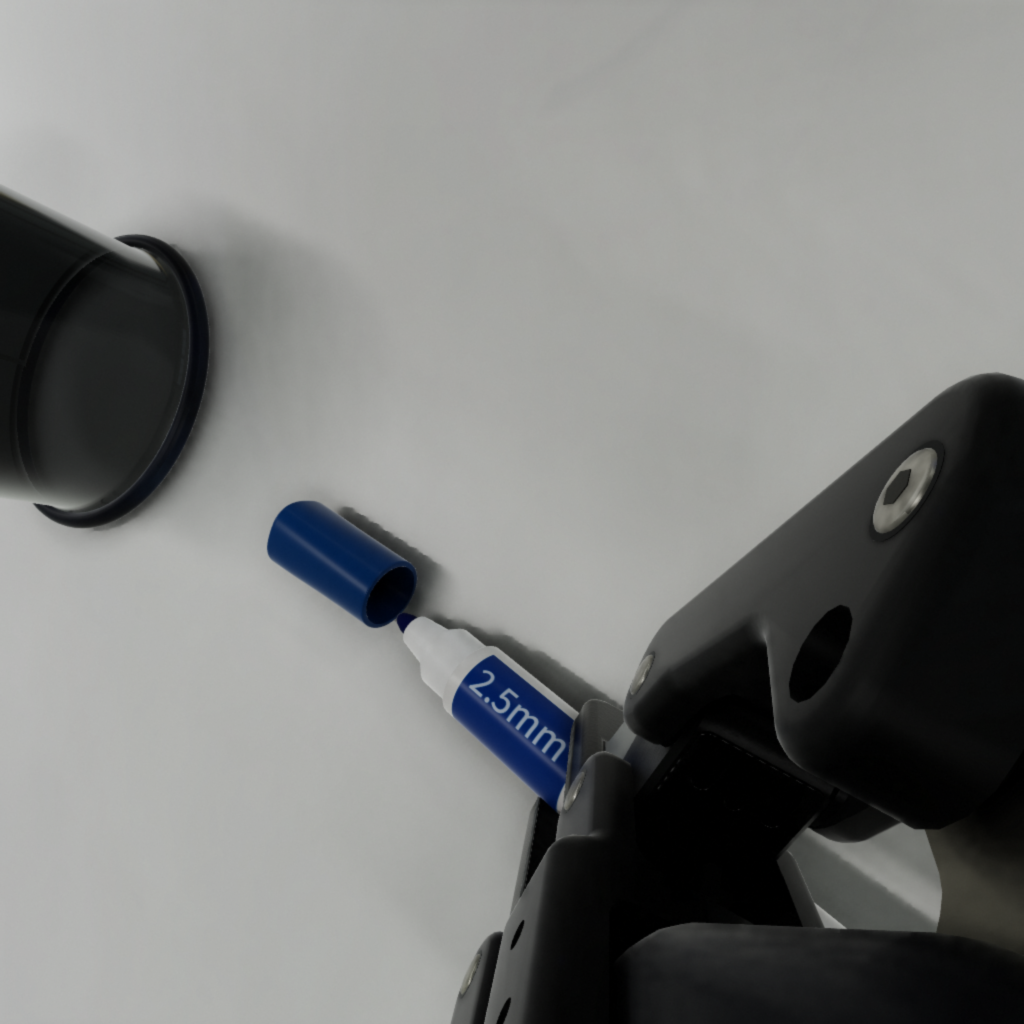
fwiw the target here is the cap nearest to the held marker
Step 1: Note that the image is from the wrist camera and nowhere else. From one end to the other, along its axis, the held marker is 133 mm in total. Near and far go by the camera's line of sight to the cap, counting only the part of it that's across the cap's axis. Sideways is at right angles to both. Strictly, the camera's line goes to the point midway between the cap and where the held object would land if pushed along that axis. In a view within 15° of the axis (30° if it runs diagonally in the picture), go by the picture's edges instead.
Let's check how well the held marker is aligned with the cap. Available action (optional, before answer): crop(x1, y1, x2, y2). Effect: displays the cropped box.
crop(360, 550, 530, 720)
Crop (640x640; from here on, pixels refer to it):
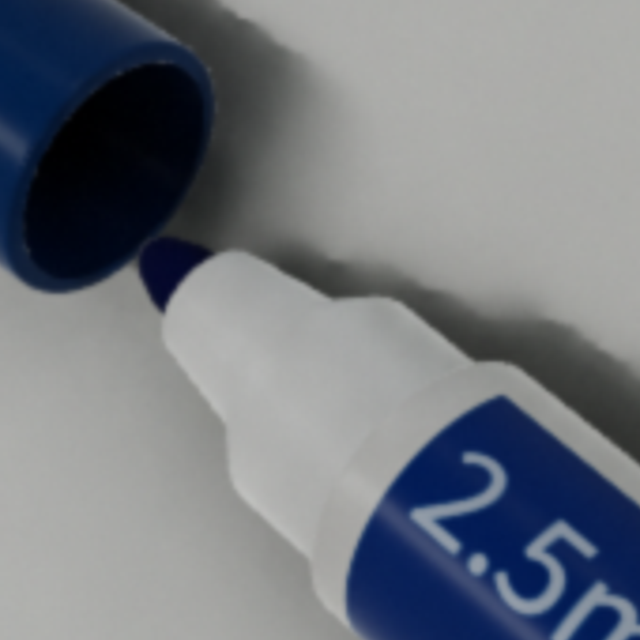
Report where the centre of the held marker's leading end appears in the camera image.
(146, 247)
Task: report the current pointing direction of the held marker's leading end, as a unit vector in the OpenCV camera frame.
[-0.69, -0.44, 0.58]
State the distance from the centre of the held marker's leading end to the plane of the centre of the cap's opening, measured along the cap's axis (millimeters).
3.7 mm
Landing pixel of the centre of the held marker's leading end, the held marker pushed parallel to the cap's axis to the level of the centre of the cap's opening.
(102, 216)
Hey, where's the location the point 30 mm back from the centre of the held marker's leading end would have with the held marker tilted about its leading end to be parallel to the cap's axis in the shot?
(549, 527)
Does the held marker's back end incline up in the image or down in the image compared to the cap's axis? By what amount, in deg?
down, 5 deg
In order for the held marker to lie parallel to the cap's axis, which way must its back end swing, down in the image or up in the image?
up
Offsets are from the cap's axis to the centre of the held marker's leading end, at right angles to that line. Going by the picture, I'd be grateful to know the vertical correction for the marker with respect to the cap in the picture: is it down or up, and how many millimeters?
Up, 2.5 mm
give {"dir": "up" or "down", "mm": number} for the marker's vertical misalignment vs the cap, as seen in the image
{"dir": "down", "mm": 2.5}
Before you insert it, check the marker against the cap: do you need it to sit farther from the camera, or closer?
Closer
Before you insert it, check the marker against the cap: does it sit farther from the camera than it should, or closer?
Farther
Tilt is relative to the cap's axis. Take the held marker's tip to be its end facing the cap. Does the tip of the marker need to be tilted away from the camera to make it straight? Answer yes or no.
no
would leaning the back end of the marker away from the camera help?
yes
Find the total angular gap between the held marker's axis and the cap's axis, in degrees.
7 deg
